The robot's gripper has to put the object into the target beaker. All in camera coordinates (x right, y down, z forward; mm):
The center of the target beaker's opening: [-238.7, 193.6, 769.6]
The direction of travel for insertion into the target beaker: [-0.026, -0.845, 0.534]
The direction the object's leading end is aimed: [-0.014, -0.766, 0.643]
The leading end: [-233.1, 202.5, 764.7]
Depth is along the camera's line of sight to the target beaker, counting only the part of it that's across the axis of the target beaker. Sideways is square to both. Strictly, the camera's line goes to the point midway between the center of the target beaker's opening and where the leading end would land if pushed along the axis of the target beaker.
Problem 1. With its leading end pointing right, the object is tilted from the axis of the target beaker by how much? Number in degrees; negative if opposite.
+3

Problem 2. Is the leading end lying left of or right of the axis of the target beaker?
right

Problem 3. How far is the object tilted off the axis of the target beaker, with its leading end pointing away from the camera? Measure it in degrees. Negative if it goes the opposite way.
+7
